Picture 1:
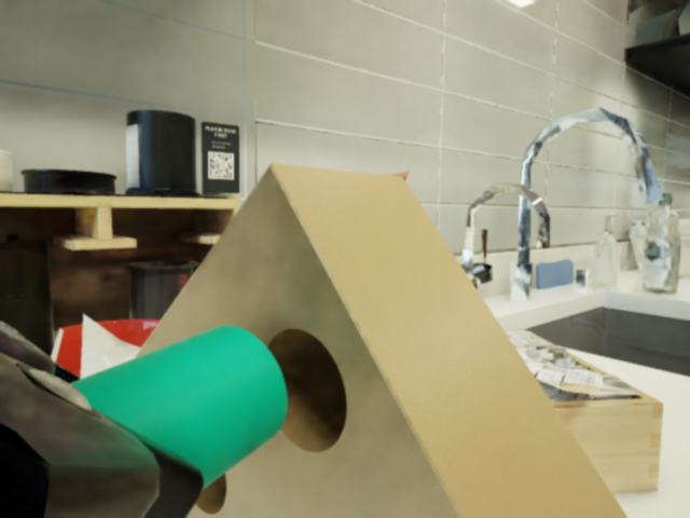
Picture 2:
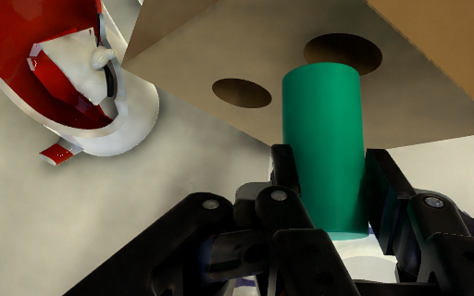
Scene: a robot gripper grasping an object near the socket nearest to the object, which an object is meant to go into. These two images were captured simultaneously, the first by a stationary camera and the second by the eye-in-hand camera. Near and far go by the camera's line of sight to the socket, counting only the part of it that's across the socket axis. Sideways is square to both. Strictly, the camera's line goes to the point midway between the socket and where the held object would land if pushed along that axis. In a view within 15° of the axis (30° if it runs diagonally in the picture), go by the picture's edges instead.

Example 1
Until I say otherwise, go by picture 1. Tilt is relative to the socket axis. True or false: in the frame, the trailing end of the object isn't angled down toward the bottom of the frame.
False
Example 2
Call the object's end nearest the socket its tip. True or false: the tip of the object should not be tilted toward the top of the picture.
True
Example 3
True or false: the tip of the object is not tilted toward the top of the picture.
False
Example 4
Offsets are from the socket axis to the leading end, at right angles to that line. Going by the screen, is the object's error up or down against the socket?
The error is up on the screen.
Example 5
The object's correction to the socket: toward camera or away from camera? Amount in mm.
Toward camera, 4.3 mm.
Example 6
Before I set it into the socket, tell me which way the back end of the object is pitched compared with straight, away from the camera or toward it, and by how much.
Toward the camera by 7°
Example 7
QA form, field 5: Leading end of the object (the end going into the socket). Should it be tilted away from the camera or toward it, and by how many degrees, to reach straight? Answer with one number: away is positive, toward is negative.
-7°
